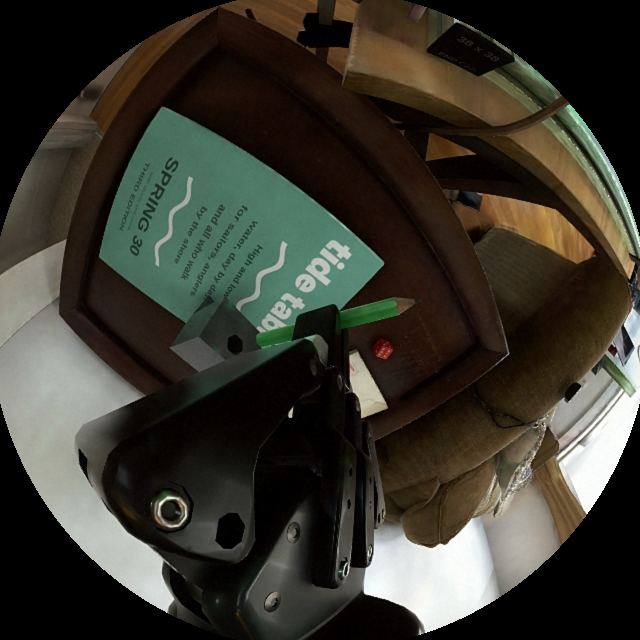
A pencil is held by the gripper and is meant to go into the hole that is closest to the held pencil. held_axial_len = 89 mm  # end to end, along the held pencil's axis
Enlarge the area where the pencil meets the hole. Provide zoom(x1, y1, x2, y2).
zoom(220, 290, 320, 390)
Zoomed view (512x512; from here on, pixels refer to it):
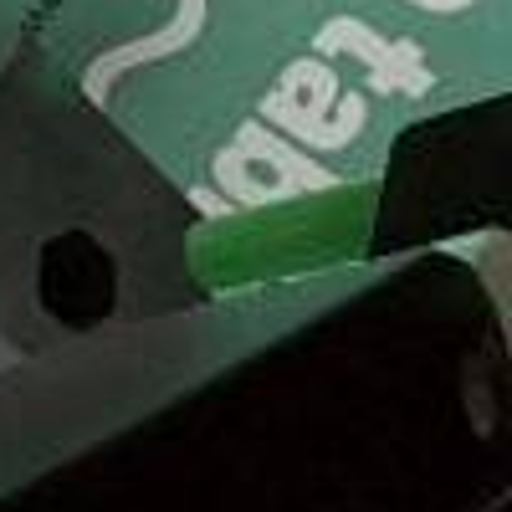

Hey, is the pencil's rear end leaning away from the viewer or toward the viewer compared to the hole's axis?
away

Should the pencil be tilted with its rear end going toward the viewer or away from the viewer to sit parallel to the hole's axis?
toward

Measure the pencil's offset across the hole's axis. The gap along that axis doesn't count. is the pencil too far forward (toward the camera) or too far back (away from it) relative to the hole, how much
too far back, 8.9 mm

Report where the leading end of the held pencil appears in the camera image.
(207, 256)

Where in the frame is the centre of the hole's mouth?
(78, 280)

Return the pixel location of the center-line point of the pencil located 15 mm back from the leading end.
(315, 230)

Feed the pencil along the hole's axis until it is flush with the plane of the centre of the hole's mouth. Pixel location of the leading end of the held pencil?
(135, 274)
